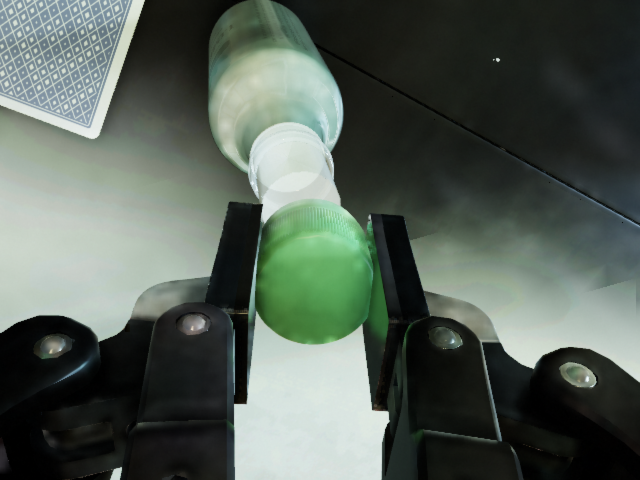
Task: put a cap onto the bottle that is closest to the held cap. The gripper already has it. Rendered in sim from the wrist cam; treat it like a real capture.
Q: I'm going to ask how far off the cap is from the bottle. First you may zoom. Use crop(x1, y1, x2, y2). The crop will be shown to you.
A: crop(190, 100, 430, 340)
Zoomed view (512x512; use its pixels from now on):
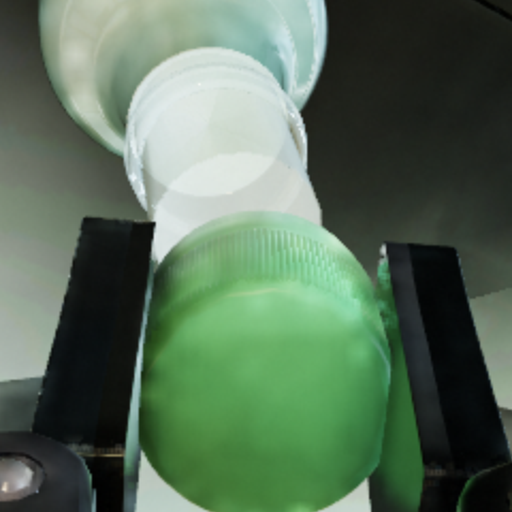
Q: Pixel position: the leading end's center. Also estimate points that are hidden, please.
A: [259, 320]
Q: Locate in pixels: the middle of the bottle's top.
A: [236, 230]
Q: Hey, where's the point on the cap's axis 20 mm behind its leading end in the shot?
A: [264, 396]
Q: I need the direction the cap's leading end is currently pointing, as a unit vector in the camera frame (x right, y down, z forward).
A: [-0.04, -0.34, 0.94]
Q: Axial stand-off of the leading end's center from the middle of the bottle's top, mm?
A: 21 mm
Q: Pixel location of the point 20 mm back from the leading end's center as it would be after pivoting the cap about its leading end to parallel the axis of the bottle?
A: [288, 432]
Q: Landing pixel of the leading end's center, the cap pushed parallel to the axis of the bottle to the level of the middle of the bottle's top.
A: [236, 230]
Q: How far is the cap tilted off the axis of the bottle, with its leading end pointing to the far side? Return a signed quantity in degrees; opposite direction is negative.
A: 13
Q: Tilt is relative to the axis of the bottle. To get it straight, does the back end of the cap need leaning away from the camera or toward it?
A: Away from the camera
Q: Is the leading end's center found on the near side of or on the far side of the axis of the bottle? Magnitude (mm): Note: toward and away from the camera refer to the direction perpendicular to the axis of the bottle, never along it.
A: 0 mm
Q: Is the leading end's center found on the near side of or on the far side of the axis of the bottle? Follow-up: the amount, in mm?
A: 0 mm
